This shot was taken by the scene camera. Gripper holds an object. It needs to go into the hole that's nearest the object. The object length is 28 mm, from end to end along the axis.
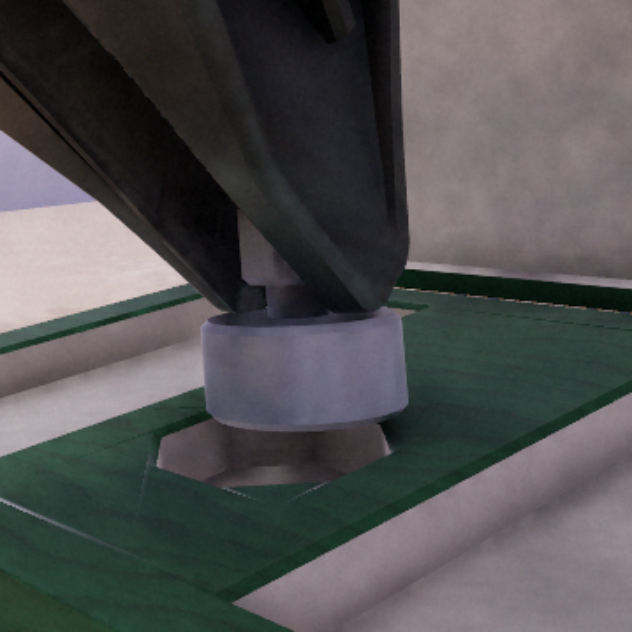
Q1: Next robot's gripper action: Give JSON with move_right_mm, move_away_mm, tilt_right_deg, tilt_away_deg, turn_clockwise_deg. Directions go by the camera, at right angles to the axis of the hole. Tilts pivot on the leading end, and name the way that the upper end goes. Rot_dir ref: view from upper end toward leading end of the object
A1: {"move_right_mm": -5.0, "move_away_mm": -3.3, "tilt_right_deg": -1, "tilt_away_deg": -7, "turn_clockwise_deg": 0}
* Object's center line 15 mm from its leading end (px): [297, 296]
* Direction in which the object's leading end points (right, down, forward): [0.07, 1.00, -0.06]
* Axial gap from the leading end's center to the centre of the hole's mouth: 2.2 mm
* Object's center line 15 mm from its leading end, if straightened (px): [296, 298]
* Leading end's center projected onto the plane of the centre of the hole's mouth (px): [308, 428]
